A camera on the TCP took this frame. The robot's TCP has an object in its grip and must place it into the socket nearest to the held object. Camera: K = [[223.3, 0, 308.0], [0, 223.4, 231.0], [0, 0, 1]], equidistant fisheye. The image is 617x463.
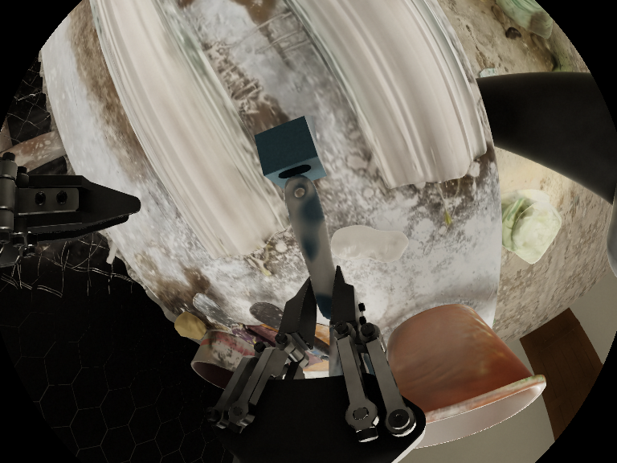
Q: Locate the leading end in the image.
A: (295, 176)

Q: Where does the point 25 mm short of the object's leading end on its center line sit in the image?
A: (304, 206)

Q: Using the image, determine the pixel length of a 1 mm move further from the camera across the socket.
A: 0.5

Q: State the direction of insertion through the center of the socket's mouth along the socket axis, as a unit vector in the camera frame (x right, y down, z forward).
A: [-0.27, -0.96, 0.09]

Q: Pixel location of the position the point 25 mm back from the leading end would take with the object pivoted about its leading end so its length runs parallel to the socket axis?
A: (303, 207)

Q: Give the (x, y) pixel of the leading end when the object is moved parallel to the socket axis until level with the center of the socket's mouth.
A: (294, 173)

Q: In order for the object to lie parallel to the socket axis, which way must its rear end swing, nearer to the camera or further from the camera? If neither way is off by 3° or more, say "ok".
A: further

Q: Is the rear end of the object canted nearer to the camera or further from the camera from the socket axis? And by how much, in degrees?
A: 5° nearer
